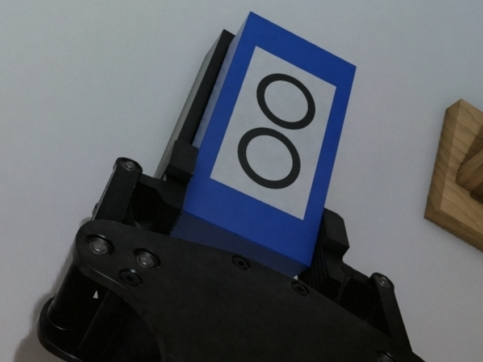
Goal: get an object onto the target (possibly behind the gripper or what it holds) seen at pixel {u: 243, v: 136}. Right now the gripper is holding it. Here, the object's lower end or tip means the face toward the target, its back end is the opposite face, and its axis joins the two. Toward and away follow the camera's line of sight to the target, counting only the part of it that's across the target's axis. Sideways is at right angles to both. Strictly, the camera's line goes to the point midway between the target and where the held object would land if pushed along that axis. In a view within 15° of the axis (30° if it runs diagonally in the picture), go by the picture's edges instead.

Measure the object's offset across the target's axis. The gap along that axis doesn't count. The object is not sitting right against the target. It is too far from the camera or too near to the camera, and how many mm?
Too near to the camera, by 8.2 mm.
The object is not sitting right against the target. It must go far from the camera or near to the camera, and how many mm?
Far from the camera, by 8.2 mm.
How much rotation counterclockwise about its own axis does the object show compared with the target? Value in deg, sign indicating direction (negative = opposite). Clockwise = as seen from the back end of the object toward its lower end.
0
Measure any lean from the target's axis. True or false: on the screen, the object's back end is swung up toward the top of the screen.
True
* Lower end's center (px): x=254, y=156
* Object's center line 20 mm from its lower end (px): x=278, y=128
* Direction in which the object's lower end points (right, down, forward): [-0.37, 0.40, 0.84]
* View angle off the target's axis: 37°
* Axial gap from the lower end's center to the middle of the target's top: 7.3 mm
